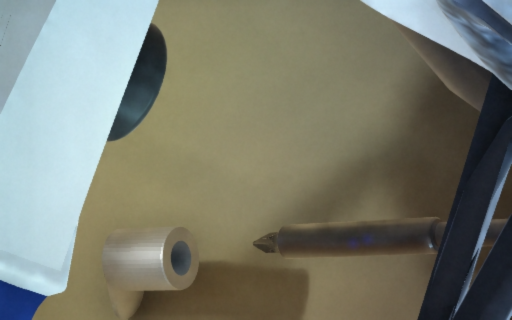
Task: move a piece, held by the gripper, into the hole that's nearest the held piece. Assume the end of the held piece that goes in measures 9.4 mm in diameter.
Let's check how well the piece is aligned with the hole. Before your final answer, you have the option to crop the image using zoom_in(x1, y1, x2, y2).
zoom_in(100, 60, 360, 320)
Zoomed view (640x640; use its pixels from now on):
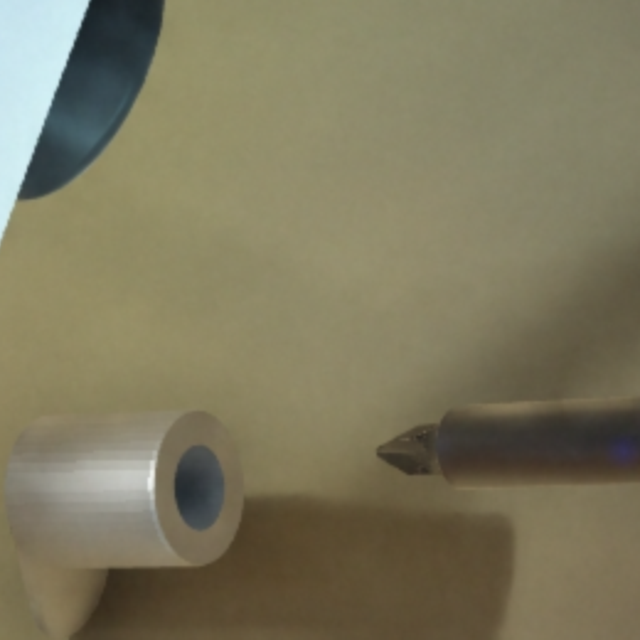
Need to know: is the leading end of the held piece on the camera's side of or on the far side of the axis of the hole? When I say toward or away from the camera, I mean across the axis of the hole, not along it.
camera's side
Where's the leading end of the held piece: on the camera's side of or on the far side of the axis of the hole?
camera's side
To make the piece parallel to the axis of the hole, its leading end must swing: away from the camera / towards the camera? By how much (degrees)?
towards, 4 degrees
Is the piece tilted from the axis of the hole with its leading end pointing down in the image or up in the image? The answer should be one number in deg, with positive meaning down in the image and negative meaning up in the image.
1
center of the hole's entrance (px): (199,487)
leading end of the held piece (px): (378,451)
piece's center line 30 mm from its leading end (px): (599,441)
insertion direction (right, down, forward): [-0.84, 0.06, 0.54]
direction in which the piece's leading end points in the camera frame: [-0.80, 0.07, 0.60]
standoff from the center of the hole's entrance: 29.8 mm
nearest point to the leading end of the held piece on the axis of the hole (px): (410,482)
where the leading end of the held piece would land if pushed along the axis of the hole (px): (165,458)
